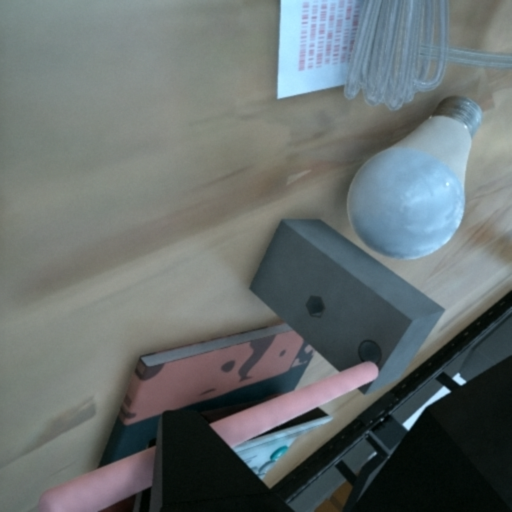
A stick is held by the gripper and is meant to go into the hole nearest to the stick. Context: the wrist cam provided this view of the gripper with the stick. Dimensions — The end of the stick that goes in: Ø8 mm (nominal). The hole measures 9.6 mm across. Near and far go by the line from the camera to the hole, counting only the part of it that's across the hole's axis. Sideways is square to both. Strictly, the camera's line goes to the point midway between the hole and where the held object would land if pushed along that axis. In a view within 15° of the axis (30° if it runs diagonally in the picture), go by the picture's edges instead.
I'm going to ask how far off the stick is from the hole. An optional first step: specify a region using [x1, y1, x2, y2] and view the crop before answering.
[300, 330, 400, 430]
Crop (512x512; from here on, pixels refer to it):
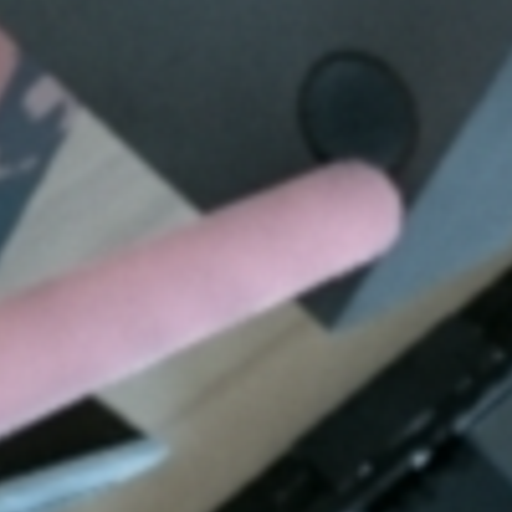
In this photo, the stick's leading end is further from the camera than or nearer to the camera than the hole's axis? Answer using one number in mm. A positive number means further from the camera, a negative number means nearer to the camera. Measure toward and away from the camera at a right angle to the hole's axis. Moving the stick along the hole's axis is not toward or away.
-2
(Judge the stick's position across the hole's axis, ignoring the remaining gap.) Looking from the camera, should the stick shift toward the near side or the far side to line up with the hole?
Far side
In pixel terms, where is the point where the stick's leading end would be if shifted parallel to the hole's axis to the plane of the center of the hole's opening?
(408, 186)
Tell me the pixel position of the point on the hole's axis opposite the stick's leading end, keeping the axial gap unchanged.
(315, 133)
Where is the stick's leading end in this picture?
(366, 204)
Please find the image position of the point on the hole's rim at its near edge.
(402, 98)
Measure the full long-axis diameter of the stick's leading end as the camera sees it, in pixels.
98
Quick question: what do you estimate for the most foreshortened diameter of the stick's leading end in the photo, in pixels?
79
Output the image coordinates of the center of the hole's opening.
(357, 117)
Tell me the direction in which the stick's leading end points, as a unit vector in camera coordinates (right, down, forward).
[0.66, -0.04, 0.75]
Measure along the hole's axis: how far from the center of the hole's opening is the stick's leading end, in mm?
7 mm
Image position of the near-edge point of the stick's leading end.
(404, 189)
